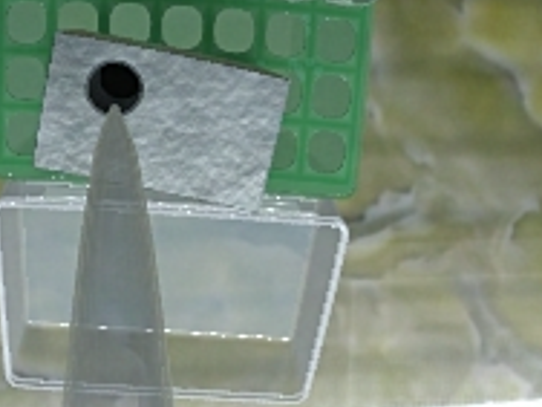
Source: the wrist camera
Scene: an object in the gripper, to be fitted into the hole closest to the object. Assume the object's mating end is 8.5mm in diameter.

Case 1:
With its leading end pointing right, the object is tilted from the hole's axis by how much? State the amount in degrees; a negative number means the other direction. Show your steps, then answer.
Leading end at [114, 108]
50 mm back along its center line: [115, 181]
If it were straight, that would be at [98, 141]
The difference has a component of 16.9 px right
At about 5.87 px/mm, that's 16.9 / 5.87 = 2.9 mm
Its rear end leans asin(2.9 / 50) = 3° that way, so its leading end points left
=> -3
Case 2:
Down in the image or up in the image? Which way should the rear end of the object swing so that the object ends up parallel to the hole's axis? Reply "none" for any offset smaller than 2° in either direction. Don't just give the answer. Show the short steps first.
Leading end at [114, 108]
50 mm back along its center line: [115, 181]
If it were straight, that would be at [98, 141]
The difference has a component of 40.3 px down in the image
At about 5.75 px/mm, that's 40.3 / 5.75 = 7.0 mm
Its rear end leans asin(7.0 / 50) = 8° that way, so its leading end points up in the image
=> Up
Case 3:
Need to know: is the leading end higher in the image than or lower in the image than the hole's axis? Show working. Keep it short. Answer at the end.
Leading end at [114, 108], hole at [114, 88]
Gap along the axis ≈ 9.6 mm
Pushed straight in, it lands at [116, 104]
Its miss has a component of 15.6 px down in the image
Scale that way ≈ 4.02 px/mm
Offset = 15.6 / 4.02 = 3.9 mm
=> Lower
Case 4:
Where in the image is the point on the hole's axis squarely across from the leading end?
[111, 92]
